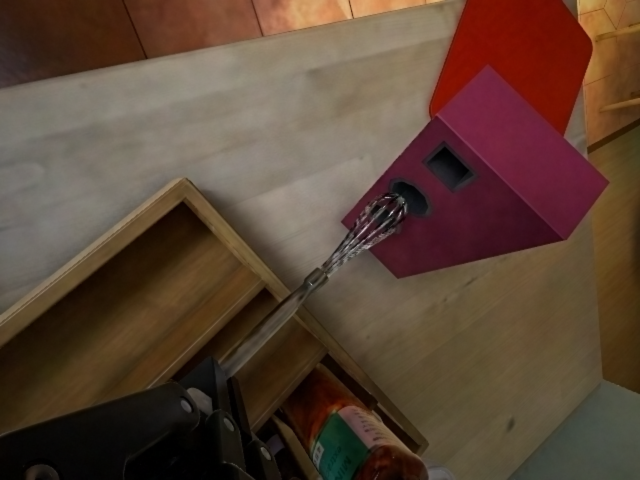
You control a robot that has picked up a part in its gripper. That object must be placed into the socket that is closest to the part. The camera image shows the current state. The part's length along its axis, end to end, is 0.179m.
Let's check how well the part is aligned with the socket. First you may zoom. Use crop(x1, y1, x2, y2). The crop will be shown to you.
crop(280, 160, 460, 340)
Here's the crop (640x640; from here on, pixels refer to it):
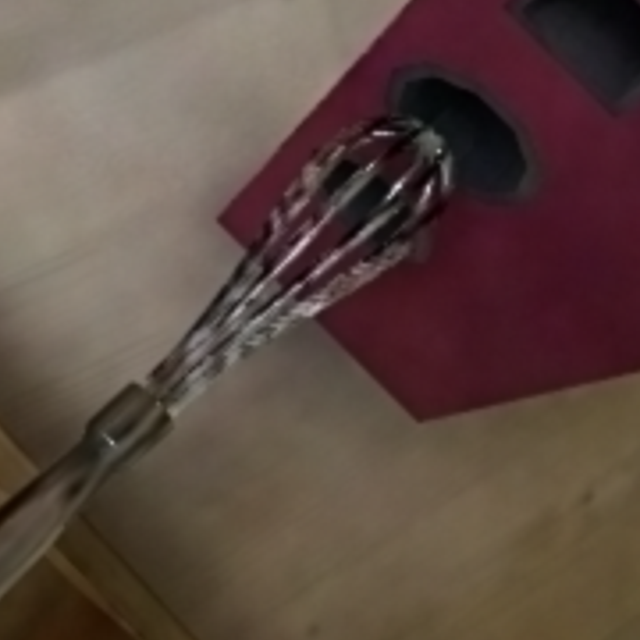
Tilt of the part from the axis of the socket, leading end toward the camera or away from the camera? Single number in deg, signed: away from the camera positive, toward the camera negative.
-1
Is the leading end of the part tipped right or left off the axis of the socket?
right
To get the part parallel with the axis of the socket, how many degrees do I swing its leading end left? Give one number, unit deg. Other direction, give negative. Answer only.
2
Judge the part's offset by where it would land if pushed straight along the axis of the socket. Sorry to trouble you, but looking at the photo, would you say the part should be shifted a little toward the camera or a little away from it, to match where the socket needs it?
toward
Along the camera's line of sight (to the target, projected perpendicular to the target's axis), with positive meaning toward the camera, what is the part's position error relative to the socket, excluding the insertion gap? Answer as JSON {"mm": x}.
{"mm": -1.7}
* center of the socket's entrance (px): (460, 136)
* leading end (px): (432, 136)
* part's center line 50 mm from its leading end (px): (181, 378)
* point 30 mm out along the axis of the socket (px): (320, 282)
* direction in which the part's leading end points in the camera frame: [0.71, -0.66, 0.24]
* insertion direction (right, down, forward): [0.69, -0.68, 0.26]
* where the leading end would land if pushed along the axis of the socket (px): (441, 127)
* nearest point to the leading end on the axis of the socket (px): (451, 146)
